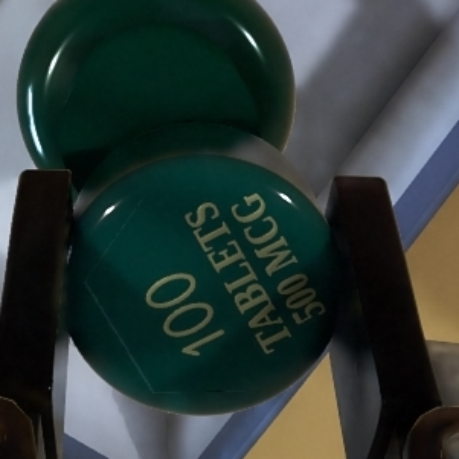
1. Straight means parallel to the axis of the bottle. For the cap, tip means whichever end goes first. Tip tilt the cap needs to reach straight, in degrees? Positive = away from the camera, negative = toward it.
+3°

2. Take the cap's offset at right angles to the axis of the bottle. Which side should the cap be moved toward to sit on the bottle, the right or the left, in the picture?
left

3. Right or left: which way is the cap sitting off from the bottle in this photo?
right

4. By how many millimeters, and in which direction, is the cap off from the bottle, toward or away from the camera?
17.0 mm away from the camera
